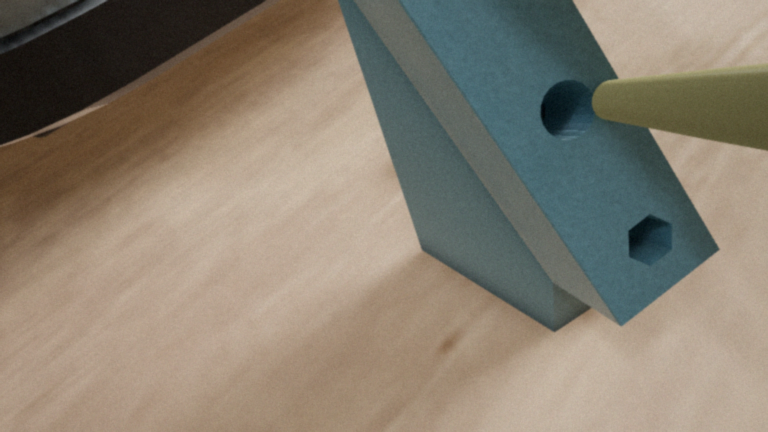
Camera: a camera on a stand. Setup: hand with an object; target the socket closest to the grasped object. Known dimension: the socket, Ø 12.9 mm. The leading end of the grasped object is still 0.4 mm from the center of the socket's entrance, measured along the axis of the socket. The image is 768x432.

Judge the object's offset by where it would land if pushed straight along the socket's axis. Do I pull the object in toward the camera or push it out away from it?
Pull it in toward the camera, 9.6 mm.
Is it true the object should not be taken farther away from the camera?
Yes
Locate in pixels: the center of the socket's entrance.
[568, 110]
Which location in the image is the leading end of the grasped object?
[609, 99]
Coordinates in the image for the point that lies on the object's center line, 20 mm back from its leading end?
[673, 102]
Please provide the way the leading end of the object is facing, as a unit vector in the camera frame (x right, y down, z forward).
[-0.16, -0.25, 0.96]
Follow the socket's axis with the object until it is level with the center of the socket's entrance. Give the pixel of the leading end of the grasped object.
[608, 100]
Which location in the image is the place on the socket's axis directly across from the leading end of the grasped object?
[569, 109]
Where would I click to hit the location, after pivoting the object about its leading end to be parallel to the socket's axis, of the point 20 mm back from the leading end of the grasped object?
[673, 94]
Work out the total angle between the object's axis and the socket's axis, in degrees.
4
